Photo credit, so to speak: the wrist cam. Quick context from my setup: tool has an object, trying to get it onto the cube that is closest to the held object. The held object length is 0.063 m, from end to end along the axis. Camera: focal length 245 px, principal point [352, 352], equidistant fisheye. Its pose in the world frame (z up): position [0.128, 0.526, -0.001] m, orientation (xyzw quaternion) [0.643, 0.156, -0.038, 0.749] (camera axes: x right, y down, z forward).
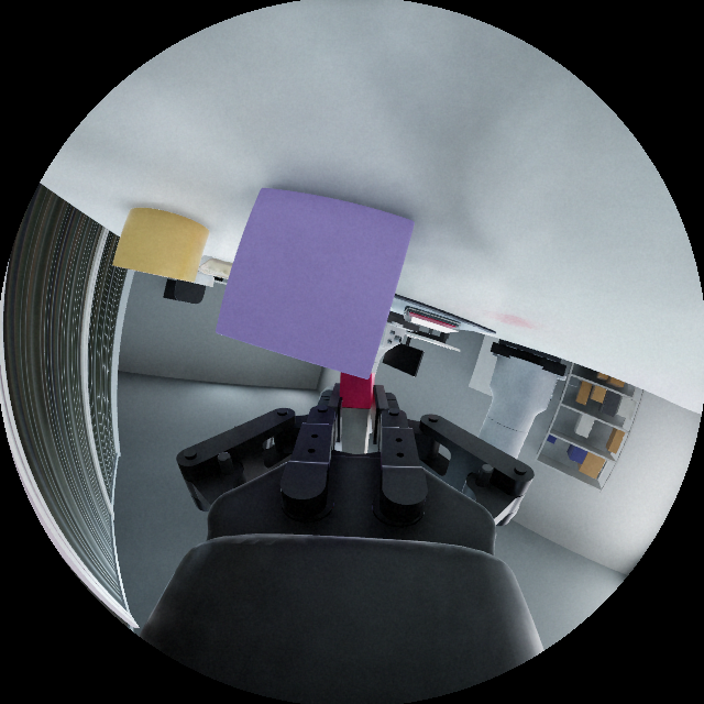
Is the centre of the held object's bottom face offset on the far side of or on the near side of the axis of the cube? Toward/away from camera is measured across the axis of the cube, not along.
Far side
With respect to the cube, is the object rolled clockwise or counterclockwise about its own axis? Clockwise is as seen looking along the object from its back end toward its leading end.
Counterclockwise
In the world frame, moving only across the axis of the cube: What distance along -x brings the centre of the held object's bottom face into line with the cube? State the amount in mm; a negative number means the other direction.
+37
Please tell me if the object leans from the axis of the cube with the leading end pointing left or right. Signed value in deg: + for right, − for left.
-14
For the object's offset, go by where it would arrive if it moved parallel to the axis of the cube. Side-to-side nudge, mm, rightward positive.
-34 mm
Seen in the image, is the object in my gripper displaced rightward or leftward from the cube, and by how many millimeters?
Rightward, 34 mm
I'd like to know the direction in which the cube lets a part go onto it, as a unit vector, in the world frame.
[0.00, 0.00, -1.00]
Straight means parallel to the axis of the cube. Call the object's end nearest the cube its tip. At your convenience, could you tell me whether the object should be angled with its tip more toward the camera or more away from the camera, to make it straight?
Toward
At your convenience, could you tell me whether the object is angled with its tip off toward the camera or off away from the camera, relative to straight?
Away
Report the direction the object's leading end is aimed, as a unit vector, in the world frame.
[-0.21, -0.23, -0.95]
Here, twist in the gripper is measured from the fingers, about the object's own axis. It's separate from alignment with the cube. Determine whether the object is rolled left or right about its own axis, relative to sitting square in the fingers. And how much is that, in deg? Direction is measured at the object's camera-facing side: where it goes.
Left, 6°
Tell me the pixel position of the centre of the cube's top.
[303, 346]
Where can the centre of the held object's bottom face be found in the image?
[359, 372]
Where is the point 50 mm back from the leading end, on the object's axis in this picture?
[356, 450]
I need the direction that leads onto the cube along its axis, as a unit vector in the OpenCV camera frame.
[0.28, -0.95, -0.12]
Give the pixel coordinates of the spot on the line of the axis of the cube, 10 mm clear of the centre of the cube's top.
[299, 364]
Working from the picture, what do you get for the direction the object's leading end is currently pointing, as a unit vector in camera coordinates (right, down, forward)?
[0.04, -1.00, 0.07]
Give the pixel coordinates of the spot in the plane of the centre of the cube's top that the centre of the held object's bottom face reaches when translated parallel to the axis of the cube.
[363, 358]
